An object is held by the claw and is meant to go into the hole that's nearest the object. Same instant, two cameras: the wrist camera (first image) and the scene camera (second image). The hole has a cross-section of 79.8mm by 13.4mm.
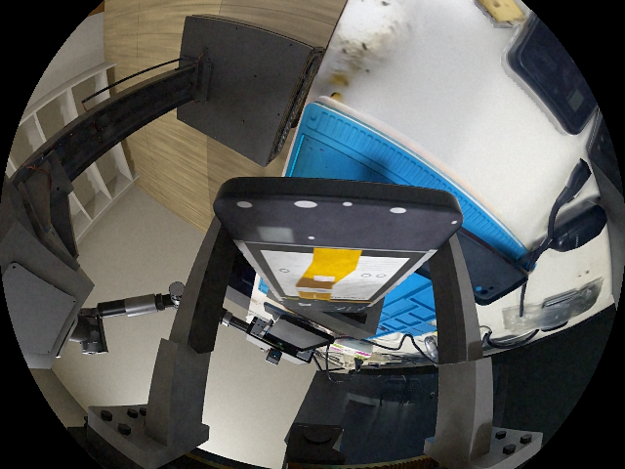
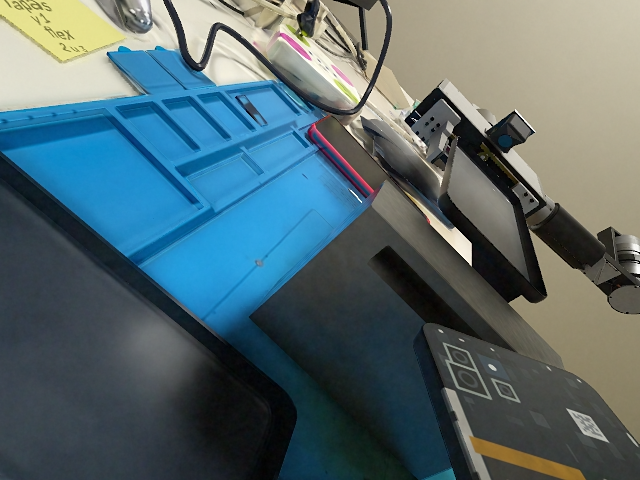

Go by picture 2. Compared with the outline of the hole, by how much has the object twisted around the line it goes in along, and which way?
Anticlockwise, 19°.

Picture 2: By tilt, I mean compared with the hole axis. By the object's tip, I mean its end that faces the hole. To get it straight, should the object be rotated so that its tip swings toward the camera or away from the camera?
Away from the camera

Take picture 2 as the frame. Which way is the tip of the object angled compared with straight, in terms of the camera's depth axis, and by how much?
Toward the camera, 4°

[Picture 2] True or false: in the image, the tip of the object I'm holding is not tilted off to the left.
False

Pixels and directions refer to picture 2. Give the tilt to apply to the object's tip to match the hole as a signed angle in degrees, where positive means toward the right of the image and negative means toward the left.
+18°

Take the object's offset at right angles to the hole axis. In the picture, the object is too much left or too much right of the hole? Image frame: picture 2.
Too much right

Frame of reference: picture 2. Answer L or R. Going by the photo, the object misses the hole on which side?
R

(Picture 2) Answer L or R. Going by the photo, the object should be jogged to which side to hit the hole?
L
